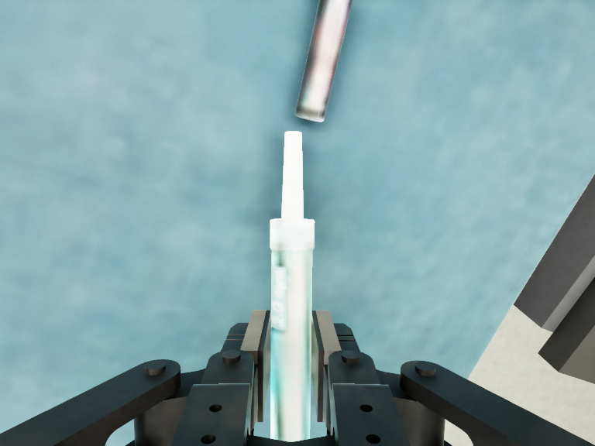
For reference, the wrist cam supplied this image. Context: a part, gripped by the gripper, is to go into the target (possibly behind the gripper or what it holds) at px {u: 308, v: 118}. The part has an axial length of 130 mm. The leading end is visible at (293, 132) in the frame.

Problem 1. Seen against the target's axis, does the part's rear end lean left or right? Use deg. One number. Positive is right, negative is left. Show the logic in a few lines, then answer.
Leading end at (293, 132)
50 mm back along its center line: (291, 272)
If it were straight, that would be at (265, 258)
The difference has a component of 27.5 px right
At about 2.66 px/mm, that's 27.5 / 2.66 = 10.3 mm
Its rear end leans asin(10.3 / 50) = 12° that way, so its leading end points left
Answer: 12

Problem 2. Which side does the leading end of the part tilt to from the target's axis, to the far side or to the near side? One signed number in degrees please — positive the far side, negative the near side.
16
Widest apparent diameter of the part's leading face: 17 px
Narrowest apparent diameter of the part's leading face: 3 px
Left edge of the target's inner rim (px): (296, 115)
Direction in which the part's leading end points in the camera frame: [0.01, -1.00, -0.07]
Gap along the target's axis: 5.0 mm
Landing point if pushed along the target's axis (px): (296, 118)
